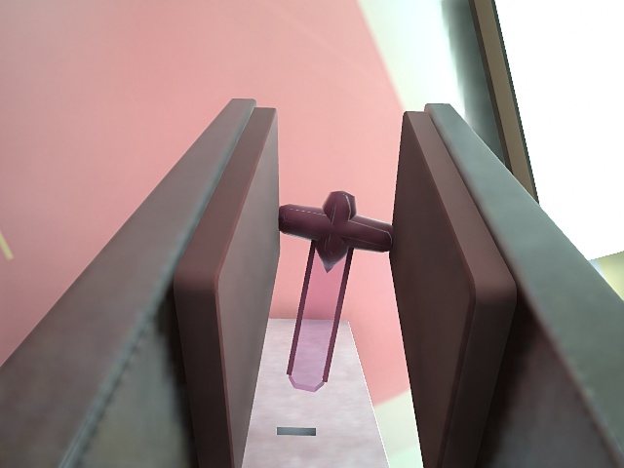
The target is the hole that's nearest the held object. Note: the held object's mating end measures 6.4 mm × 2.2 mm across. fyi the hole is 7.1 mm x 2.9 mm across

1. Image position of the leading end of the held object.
(304, 387)
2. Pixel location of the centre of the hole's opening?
(296, 431)
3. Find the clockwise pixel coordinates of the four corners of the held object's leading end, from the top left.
(287, 381), (322, 388), (322, 394), (286, 386)
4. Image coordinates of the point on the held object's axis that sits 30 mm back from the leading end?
(341, 198)
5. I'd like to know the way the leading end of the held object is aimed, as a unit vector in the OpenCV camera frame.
[-0.18, 0.97, 0.14]
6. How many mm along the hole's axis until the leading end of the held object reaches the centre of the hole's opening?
12.3 mm
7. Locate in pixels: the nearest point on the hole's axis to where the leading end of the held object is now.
(297, 364)
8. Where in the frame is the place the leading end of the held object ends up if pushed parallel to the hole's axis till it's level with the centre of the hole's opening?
(302, 462)
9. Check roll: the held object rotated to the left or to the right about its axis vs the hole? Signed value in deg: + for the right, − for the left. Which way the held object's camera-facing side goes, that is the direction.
-3.8
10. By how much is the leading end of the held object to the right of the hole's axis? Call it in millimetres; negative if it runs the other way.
1.3
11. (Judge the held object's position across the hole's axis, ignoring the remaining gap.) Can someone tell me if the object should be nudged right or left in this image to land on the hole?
It should be nudged left.
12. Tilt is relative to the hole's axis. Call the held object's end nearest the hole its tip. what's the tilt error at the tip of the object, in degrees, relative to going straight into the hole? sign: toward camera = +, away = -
-1.9°
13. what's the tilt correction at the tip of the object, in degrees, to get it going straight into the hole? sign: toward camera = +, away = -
+1.9°
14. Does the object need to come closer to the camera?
No.
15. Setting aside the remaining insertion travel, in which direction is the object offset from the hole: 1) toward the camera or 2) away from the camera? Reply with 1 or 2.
1
